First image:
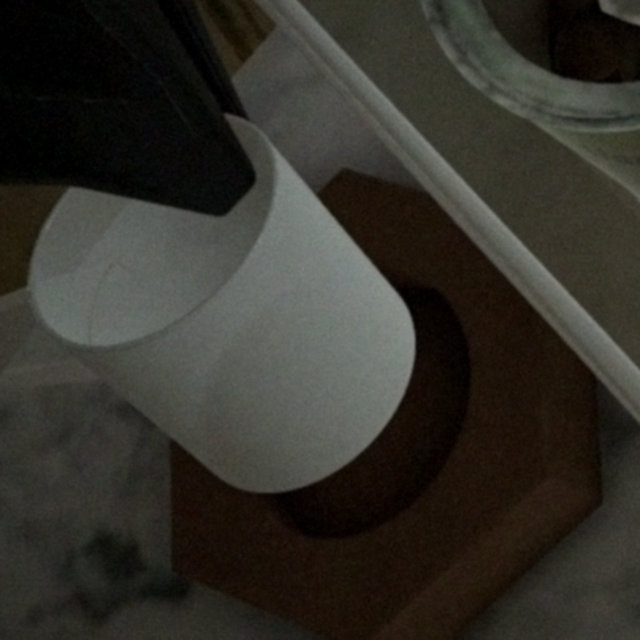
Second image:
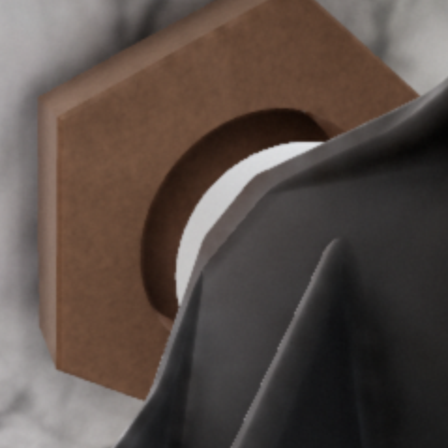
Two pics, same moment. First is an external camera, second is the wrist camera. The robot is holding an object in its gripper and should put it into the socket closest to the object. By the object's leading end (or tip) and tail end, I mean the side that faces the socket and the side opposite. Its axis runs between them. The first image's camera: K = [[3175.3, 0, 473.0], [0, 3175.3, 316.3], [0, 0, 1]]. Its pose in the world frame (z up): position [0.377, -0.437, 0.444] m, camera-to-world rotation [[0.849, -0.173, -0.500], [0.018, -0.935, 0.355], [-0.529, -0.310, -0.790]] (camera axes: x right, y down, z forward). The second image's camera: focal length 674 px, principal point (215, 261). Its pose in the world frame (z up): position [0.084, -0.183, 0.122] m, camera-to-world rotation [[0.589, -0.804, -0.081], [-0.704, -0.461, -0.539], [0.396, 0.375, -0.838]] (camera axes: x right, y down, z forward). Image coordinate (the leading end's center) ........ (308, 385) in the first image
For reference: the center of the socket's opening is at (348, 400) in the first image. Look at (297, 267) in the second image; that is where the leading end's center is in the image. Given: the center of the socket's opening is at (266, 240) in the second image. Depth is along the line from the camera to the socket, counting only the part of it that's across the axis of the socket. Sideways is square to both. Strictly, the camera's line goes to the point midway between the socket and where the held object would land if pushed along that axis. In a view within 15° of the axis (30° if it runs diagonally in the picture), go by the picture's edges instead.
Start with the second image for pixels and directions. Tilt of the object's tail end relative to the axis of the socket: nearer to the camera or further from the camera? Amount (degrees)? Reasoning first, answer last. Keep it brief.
Leading end at (297, 267)
10 mm back along its center line: (319, 282)
If it were straight, that would be at (328, 291)
The difference has a component of 11.2 px nearer to the camera
At about 4.72 px/mm, that's 11.2 / 4.72 = 2.4 mm
Its tail end leans asin(2.4 / 10) = 14° that way, so its leading end points further from the camera
Final answer: 14° nearer
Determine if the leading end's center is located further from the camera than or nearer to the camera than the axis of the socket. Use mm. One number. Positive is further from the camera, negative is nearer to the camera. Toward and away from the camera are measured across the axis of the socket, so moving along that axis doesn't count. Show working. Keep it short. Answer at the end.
The second image: leading end at (297, 267), socket at (266, 240)
The first image: leading end at (308, 385), socket at (348, 400)
Let g be the gap along the axis, d the offset away from the second image's camera, and s the offset downward in the second image
s ≈ 0.5 mm
In the second image it looks 7.2 mm out along the axis: 0.58 g + 0.82 d = 7.2
In the first image it looks 7.3 mm out along the axis: 0.63 g - 0.39 d + 0.67 s = 7.3
Solving: g = 11.5 mm, d = 0.7 mm
Final answer: 0.7
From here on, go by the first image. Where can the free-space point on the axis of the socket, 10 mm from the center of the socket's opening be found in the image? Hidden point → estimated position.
(316, 383)
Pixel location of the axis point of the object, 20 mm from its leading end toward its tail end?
(245, 323)
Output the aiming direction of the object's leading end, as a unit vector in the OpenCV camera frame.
[0.49, 0.53, 0.70]
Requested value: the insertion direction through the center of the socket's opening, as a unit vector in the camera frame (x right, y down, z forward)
[0.53, 0.31, 0.79]
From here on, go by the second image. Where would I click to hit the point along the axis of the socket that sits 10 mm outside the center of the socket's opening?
(292, 260)
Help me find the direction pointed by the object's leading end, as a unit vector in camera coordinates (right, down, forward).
[-0.23, -0.23, 0.94]
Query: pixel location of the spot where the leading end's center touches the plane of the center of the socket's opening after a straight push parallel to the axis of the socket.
(266, 244)
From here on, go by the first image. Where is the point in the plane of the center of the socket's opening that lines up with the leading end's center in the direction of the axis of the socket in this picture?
(346, 405)
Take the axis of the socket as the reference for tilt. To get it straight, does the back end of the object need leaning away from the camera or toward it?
Toward the camera
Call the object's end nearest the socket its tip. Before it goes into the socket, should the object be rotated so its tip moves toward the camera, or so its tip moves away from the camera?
It should be rotated so its tip moves away from the camera.
